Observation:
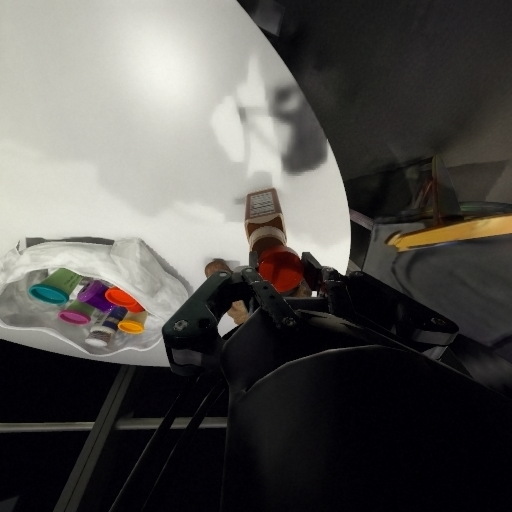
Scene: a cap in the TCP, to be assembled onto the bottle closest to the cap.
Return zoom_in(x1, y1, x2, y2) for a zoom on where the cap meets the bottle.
zoom_in(220, 210, 320, 310)
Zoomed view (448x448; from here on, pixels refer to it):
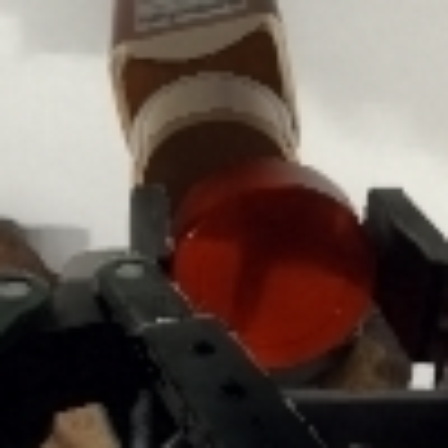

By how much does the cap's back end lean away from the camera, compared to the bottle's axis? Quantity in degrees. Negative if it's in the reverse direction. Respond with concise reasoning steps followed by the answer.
Leading end at (263, 250)
10 mm back along its center line: (270, 271)
If it were straight, that would be at (269, 283)
The difference has a component of 9.5 px closer to the camera
At about 3.11 px/mm, that's 9.5 / 3.11 = 3.1 mm
Its back end leans asin(3.1 / 10) = 18° that way, so its leading end points farther from the camera
So: -18

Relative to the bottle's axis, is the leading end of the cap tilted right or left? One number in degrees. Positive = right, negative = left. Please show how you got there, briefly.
Leading end at (263, 250)
10 mm back along its center line: (270, 271)
If it were straight, that would be at (269, 283)
The difference has a component of 2.2 px right
At about 4.69 px/mm, that's 2.2 / 4.69 = 0.5 mm
Its back end leans asin(0.5 / 10) = 3° that way, so its leading end points left
So: -3

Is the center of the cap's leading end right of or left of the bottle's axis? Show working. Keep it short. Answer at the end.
Leading end at (263, 250), bottle at (216, 179)
Gap along the axis ≈ 11.6 mm
Pushed straight on, it lands at (257, 215)
Its miss has a component of 35.9 px right
Scale that way ≈ 4.34 px/mm
Offset = 35.9 / 4.34 = 8.3 mm
So: Right

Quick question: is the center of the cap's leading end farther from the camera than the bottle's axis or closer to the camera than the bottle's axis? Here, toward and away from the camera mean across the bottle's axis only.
Farther

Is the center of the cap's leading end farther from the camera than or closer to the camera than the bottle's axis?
Farther
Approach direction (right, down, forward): [-0.03, -0.67, 0.74]
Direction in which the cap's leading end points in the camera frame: [-0.02, -0.41, 0.91]
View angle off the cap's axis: 29 deg
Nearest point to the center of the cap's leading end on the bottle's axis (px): (220, 214)
